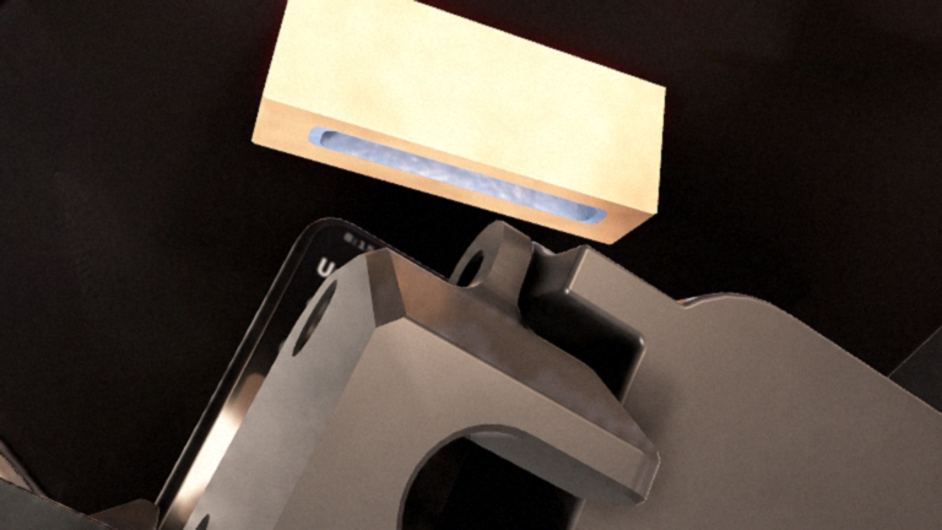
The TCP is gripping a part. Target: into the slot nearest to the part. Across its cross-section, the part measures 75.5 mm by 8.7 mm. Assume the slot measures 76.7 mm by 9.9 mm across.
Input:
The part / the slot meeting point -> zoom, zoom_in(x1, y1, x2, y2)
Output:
zoom_in(290, 0, 750, 460)
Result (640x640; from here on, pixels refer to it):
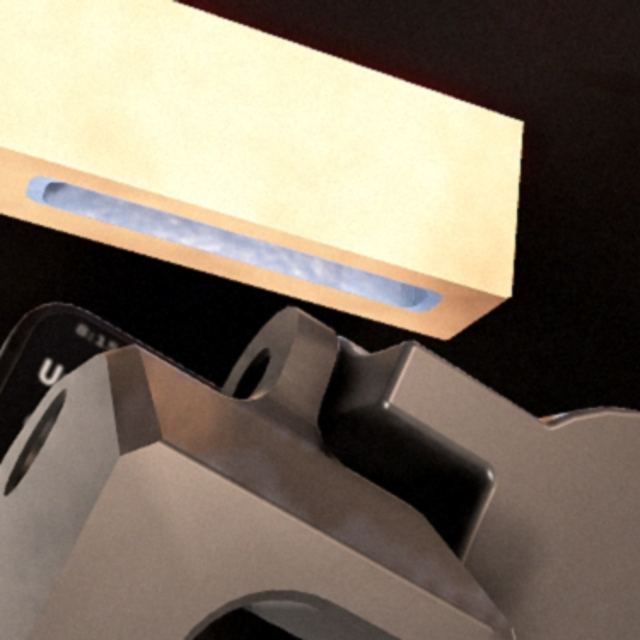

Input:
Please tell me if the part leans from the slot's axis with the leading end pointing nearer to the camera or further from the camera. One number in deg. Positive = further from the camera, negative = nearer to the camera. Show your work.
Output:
Leading end at (217, 394)
10 mm back along its center line: (199, 440)
If it were straight, that would be at (209, 446)
The difference has a component of 2.9 px nearer to the camera
At about 1.72 px/mm, that's 2.9 / 1.72 = 1.7 mm
Its tail end leans asin(1.7 / 10) = 10° that way, so its leading end points further from the camera
Answer: 10

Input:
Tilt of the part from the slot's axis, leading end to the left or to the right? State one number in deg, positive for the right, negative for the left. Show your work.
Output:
Leading end at (217, 394)
10 mm back along its center line: (199, 440)
If it were straight, that would be at (209, 446)
The difference has a component of 11.0 px to the left
At about 5.63 px/mm, that's 11.0 / 5.63 = 2.0 mm
Its tail end leans asin(2.0 / 10) = 12° that way, so its leading end points to the right
Answer: 12

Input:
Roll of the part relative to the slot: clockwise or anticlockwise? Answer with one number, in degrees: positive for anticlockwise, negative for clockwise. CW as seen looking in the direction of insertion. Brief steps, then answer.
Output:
Across its leading end, its midline runs from (57, 301) to (365, 480)
Matched to the slot, that would run from (51, 310) to (375, 474)
So it's rolled about 6° clockwise
Answer: -6

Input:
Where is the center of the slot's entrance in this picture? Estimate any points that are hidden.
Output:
(241, 248)

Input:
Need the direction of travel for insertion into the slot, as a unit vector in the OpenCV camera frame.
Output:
[0.14, -0.92, 0.37]

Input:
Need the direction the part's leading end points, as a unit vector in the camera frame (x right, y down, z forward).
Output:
[0.31, -0.80, 0.52]

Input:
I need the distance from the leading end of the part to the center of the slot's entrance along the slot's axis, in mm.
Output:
30.0
